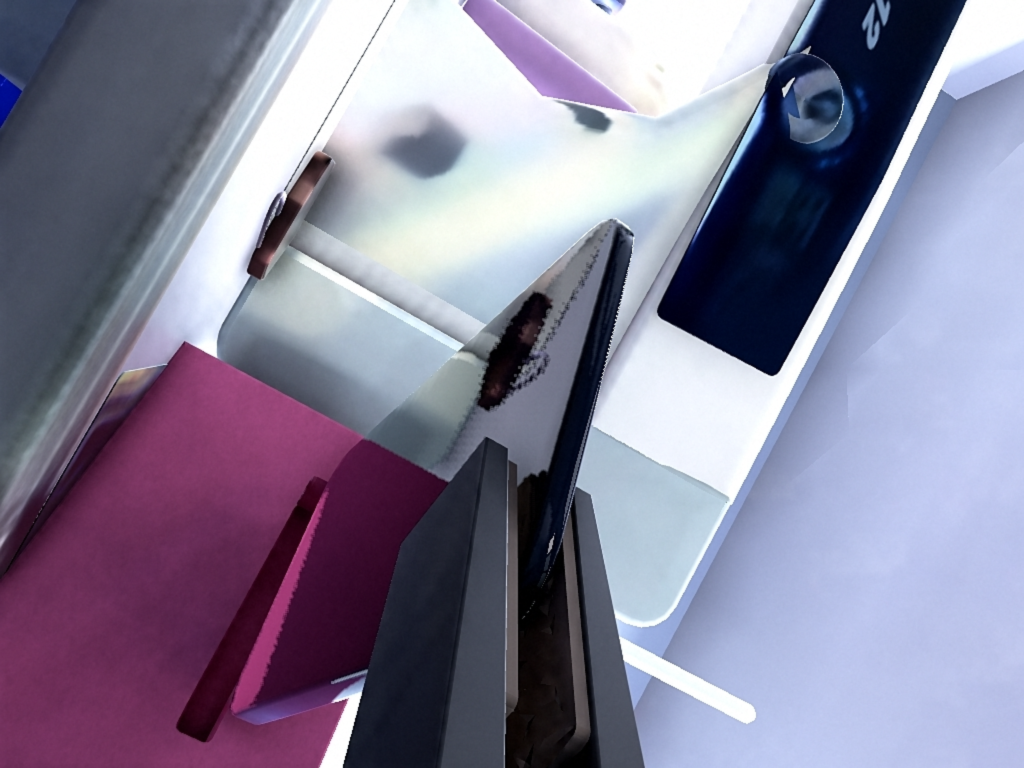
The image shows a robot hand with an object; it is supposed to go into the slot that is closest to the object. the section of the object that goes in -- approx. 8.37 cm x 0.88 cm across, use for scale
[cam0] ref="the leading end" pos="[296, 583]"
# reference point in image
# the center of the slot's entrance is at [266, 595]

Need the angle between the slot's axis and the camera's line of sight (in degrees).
20°
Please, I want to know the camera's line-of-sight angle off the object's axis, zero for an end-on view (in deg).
20°
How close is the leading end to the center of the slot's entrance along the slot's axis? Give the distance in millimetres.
4.6 mm
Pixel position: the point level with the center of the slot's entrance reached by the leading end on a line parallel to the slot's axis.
[292, 588]
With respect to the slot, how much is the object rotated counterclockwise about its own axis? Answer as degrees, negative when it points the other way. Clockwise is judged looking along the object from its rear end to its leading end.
4
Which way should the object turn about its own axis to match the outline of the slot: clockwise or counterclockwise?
Clockwise
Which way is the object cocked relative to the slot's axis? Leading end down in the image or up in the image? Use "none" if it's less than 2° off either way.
Up
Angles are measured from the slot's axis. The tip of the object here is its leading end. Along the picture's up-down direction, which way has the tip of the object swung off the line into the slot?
Upward
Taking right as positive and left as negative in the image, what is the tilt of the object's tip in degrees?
-5°
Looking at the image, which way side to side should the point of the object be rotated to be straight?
Right
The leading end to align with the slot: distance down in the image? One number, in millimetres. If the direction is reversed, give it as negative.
3.3
